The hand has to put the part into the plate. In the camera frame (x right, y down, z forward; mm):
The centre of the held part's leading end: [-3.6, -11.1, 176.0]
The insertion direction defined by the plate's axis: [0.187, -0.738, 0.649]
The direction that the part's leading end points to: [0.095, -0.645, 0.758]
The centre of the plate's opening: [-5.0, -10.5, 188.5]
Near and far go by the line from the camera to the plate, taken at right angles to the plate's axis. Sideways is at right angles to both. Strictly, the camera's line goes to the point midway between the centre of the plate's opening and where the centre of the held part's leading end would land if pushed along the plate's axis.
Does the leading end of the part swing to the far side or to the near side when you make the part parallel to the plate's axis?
near side
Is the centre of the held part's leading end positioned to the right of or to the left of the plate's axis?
right
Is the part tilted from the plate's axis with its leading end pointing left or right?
left
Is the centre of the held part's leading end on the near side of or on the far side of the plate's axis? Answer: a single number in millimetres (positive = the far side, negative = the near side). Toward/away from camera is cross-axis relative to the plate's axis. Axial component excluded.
-10.2
